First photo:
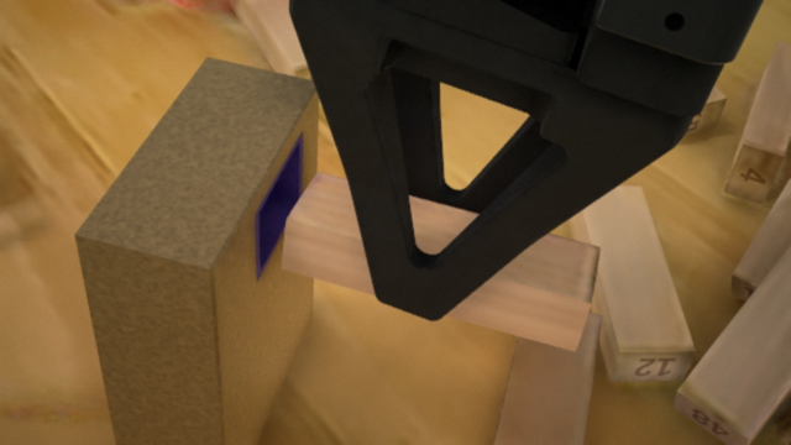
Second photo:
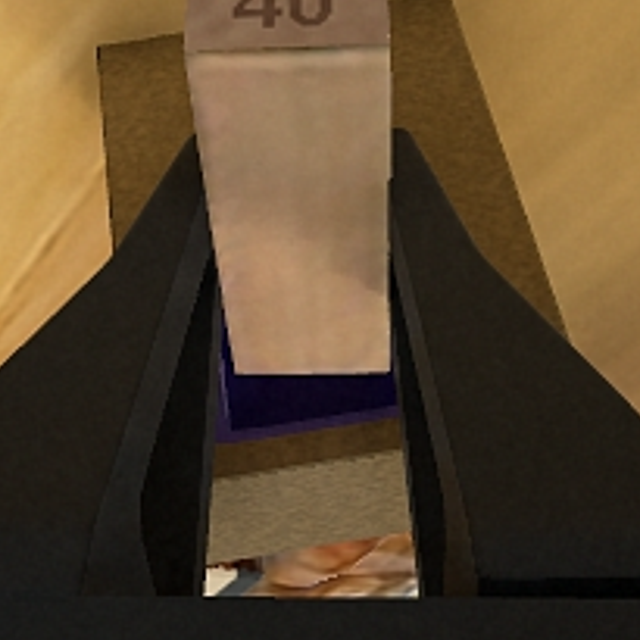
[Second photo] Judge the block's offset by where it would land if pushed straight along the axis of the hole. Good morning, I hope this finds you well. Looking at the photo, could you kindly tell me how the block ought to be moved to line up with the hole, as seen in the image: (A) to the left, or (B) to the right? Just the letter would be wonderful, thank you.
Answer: A
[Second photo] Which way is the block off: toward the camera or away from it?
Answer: Away from the camera, 1.9 mm.
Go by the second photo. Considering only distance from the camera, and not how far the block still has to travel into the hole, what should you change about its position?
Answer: Move it closer to the camera
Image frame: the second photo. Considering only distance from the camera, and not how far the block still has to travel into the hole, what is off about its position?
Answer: It is too far from the camera
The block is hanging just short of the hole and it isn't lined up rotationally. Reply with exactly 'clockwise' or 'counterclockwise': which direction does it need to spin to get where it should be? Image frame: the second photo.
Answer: counterclockwise
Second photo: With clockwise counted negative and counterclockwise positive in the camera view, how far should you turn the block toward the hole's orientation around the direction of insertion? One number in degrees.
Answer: +9°
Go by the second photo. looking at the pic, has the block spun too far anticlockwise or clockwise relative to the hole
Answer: clockwise
